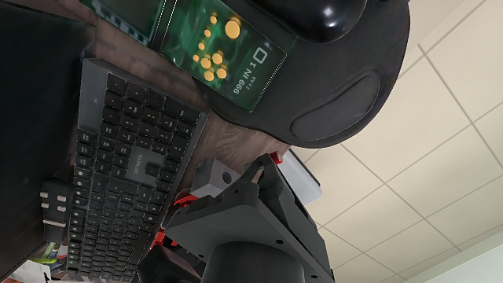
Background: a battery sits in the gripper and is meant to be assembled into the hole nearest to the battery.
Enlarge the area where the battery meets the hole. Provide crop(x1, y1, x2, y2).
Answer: crop(200, 120, 300, 220)
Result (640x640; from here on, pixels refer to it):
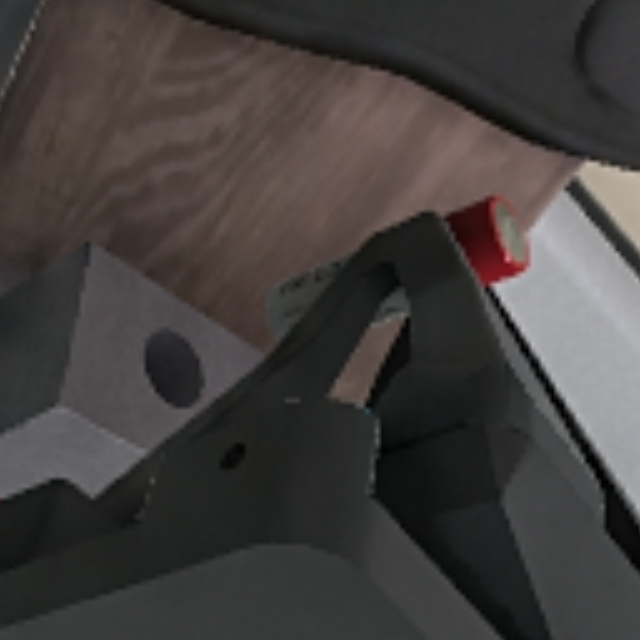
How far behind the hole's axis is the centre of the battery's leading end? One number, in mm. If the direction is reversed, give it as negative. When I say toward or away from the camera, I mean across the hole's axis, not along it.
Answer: 8
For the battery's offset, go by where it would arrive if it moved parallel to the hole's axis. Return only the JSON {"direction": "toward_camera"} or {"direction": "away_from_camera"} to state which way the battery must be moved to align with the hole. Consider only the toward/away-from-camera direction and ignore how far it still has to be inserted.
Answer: {"direction": "toward_camera"}
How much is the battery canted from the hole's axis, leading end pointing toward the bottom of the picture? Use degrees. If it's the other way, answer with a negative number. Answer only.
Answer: -5
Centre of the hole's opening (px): (174, 368)
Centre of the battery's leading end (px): (286, 318)
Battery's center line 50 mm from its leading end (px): (517, 230)
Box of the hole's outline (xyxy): [143, 329, 203, 408]
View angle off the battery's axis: 57°
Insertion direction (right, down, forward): [-0.77, 0.46, 0.44]
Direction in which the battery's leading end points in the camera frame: [-0.81, 0.38, 0.46]
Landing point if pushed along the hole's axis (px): (200, 361)
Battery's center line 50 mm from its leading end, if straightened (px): (507, 207)
